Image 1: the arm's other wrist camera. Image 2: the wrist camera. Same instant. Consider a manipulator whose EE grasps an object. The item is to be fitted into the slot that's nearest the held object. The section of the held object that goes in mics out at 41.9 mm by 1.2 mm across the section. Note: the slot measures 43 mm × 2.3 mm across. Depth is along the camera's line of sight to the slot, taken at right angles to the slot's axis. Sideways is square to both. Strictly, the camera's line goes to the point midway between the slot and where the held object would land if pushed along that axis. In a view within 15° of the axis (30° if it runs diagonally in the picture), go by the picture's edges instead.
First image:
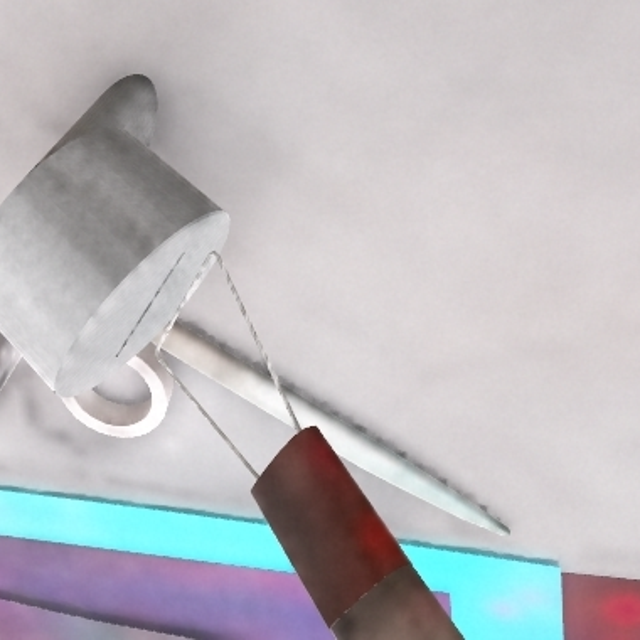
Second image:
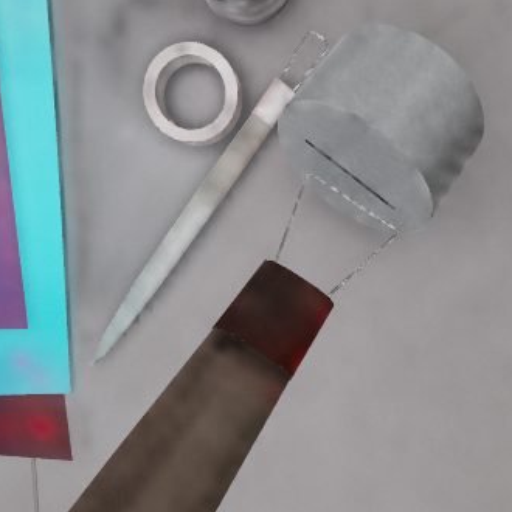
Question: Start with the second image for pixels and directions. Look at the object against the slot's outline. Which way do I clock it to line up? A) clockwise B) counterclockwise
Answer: A

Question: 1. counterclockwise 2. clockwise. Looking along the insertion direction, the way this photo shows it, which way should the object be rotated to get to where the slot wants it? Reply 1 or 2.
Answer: 2

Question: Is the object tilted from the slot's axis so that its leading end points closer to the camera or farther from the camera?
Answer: Farther

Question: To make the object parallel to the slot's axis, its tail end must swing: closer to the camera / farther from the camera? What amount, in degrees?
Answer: Farther, 23°

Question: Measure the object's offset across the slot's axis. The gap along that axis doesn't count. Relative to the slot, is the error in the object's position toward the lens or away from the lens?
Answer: Away from the lens

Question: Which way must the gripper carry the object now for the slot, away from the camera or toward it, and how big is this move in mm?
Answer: Toward the camera, 3.3 mm.
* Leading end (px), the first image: (181, 301)
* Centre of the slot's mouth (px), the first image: (148, 307)
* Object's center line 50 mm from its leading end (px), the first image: (287, 466)
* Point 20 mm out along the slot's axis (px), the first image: (201, 359)
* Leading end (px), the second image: (354, 201)
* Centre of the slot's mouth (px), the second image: (350, 175)
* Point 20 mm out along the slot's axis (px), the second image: (321, 214)
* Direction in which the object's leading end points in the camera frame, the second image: [0.43, -0.68, 0.60]
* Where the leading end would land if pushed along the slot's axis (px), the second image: (363, 189)
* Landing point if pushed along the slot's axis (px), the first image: (165, 286)

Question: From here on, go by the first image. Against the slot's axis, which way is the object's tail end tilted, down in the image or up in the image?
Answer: Down
